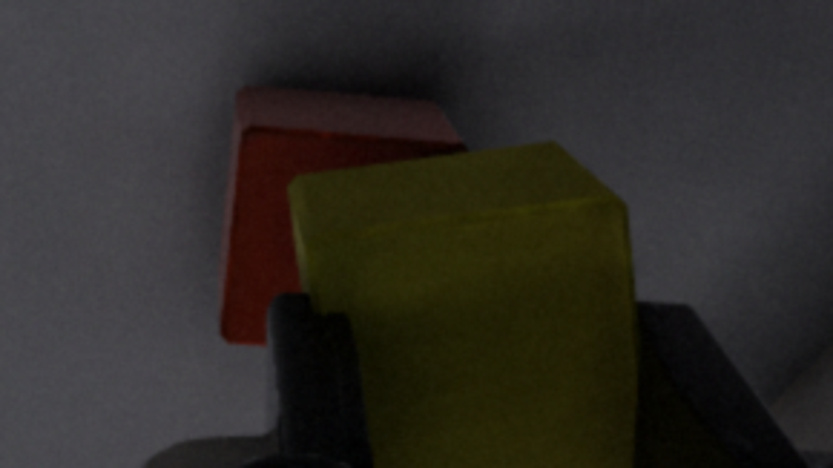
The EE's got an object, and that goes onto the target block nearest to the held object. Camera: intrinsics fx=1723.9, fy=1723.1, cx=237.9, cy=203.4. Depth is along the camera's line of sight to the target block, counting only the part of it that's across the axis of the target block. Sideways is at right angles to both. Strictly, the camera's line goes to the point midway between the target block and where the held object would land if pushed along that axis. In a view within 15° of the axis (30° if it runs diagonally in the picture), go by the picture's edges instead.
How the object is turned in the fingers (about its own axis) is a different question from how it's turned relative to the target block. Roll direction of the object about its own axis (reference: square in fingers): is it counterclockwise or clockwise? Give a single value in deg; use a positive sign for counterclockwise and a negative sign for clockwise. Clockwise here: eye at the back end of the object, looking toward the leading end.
9
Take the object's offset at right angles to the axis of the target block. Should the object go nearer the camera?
No
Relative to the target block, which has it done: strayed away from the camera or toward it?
toward
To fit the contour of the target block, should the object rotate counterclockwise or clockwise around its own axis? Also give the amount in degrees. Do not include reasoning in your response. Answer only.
13 deg clockwise
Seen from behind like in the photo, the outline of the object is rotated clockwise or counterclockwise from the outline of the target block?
counterclockwise
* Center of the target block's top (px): [343, 246]
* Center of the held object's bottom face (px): [439, 288]
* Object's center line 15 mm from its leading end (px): [460, 329]
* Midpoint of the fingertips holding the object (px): [473, 381]
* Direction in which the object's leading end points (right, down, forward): [-0.03, -0.23, 0.97]
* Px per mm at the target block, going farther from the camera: 7.5
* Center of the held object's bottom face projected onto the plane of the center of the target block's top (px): [406, 215]
